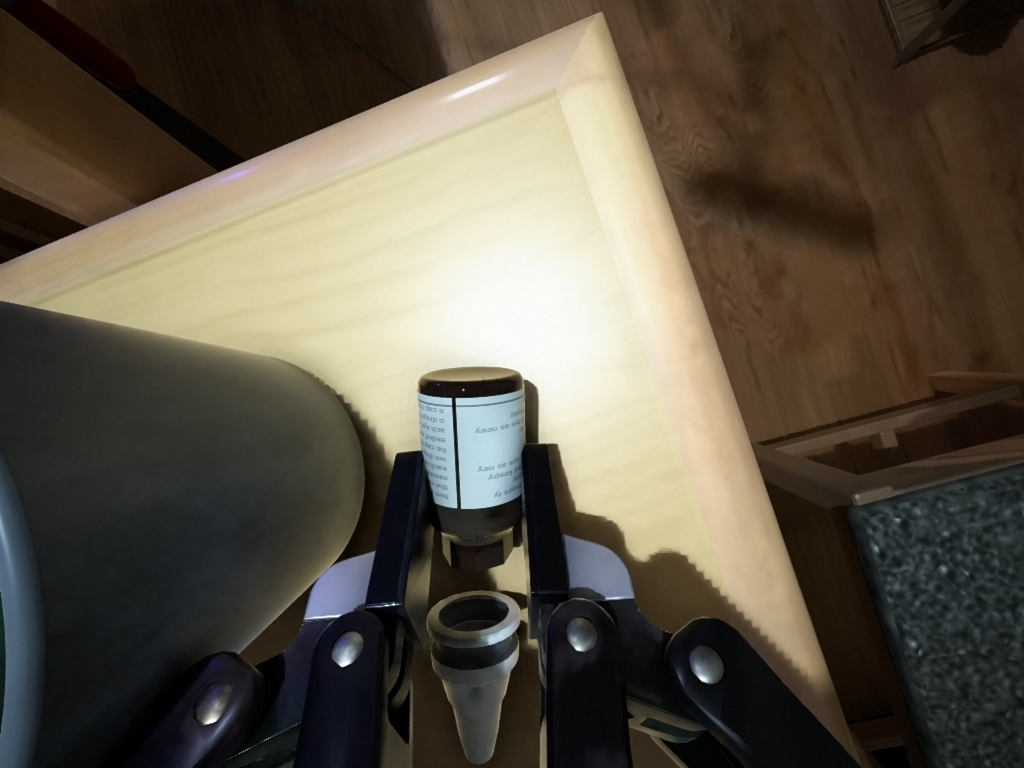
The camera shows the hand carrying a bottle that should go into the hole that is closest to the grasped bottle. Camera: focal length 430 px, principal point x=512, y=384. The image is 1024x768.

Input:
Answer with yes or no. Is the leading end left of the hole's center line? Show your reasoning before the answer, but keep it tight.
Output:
Leading end at x=478, y=551, hole at x=473, y=611
Gap along the axis ≈ 17.0 mm
Pushed straight in, it lands at x=480, y=616
Its miss has a component of 6.9 px right
Scale that way ≈ 3.81 px/mm
Offset = 6.9 / 3.81 = 1.8 mm
Answer: no
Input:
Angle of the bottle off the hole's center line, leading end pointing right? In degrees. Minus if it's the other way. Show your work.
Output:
Leading end at x=478, y=551
30 mm back along its center line: x=473, y=441
If it were straight, that would be at x=473, y=436
The difference has a component of 0.4 px left
At about 3.92 px/mm, that's 0.4 / 3.92 = 0.1 mm
Its tail end leans asin(0.1 / 30) = 0° that way
Answer: 0
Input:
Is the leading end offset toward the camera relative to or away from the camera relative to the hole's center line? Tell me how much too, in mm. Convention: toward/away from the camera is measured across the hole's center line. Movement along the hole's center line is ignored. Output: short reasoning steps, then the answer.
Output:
Leading end at x=478, y=551, hole at x=473, y=611
Gap along the axis ≈ 17.0 mm
Pushed straight in, it lands at x=480, y=616
Its miss has a component of 5.3 px toward the camera
Scale that way ≈ 1.96 px/mm
Offset = 5.3 / 1.96 = 2.7 mm
Answer: toward, 2.7 mm
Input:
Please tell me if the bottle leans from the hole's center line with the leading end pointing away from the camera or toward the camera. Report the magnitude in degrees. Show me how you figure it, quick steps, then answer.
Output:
If it were straight, the bottle would be seen about 70° from end-on
It's seen about 59° from end-on
Its tail end leans 70 - 59 = 11° toward the camera, so its leading end points away from the camera
Answer: away, 11°
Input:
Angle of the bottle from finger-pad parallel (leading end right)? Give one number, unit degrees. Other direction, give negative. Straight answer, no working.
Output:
-1
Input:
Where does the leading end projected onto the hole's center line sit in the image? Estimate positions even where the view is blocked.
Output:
x=471, y=547
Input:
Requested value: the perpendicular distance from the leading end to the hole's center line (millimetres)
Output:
3.3 mm
